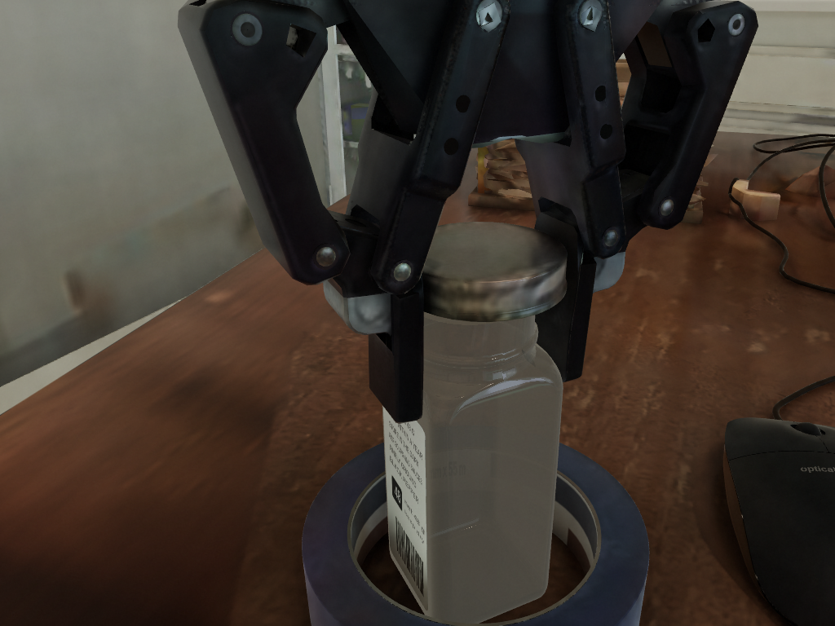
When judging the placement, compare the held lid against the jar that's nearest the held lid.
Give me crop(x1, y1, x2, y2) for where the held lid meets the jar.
crop(350, 160, 630, 440)
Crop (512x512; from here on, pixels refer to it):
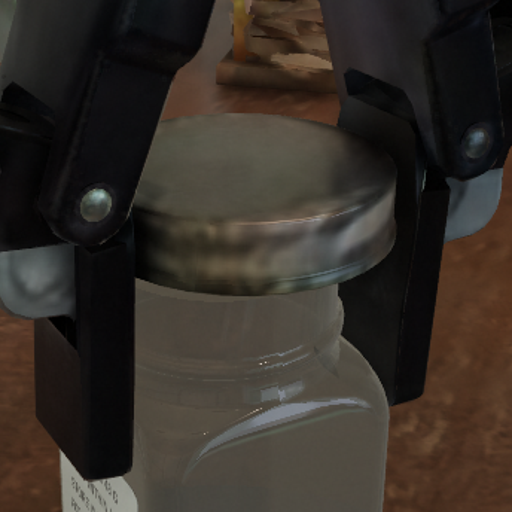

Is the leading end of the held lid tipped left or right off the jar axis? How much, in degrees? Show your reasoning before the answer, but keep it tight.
Leading end at [239, 229]
10 mm back along its center line: [241, 165]
If it were straight, that would be at [240, 165]
The difference has a component of 0.4 px right
At about 6.98 px/mm, that's 0.4 / 6.98 = 0.1 mm
Its top leans asin(0.1 / 10) = 1° that way, so its leading end points left
Answer: left, 1°

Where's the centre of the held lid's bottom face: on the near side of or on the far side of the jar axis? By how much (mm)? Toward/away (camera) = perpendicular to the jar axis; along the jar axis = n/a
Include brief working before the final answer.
Leading end at [239, 229], jar at [218, 244]
Gap along the axis ≈ 5.0 mm
Pushed straight on, it lands at [239, 259]
Its miss has a component of 14.5 px to the near side
Scale that way ≈ 2.8 px/mm
Offset = 14.5 / 2.8 = 5.2 mm
Answer: near side, 5.2 mm

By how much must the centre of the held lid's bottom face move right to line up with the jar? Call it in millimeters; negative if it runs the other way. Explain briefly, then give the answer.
Leading end at [239, 229], jar at [218, 244]
Gap along the axis ≈ 5.0 mm
Pushed straight on, it lands at [239, 259]
Its miss has a component of 20.7 px right
Scale that way ≈ 6.66 px/mm
Offset = 20.7 / 6.66 = 3.1 mm
Answer: -3.1

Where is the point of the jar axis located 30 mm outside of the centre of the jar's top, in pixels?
[220, 53]

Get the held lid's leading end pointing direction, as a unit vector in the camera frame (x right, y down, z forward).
[0.01, 0.90, 0.44]

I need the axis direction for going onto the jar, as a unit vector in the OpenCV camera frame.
[0.02, 0.90, 0.44]

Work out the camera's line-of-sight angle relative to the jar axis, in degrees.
65°
